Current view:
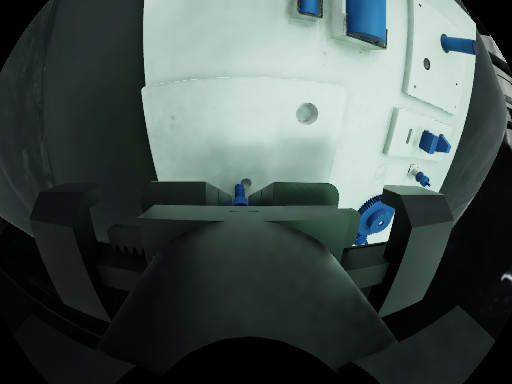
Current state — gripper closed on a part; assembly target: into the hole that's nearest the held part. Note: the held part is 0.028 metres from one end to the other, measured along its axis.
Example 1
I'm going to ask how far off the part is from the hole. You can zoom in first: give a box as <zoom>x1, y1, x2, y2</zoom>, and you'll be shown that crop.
<zoom>180, 140, 280, 240</zoom>
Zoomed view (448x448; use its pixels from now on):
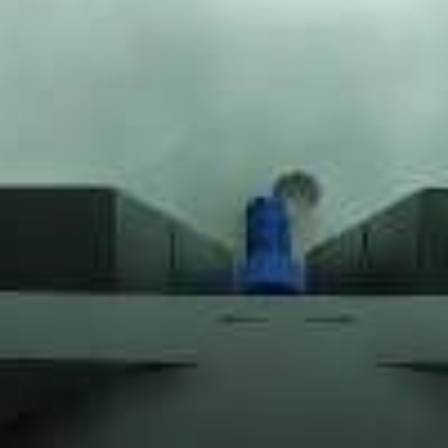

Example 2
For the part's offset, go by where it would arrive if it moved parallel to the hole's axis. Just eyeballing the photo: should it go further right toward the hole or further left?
It should go further right.

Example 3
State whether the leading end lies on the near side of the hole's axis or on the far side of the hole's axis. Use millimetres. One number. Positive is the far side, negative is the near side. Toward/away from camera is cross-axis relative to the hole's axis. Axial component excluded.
3
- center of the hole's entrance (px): (296, 193)
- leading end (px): (266, 213)
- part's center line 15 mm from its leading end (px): (268, 262)
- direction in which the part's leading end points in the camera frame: [-0.09, -0.58, 0.81]
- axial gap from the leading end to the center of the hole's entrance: 2 mm
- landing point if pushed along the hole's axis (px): (266, 209)
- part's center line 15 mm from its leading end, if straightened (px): (268, 261)
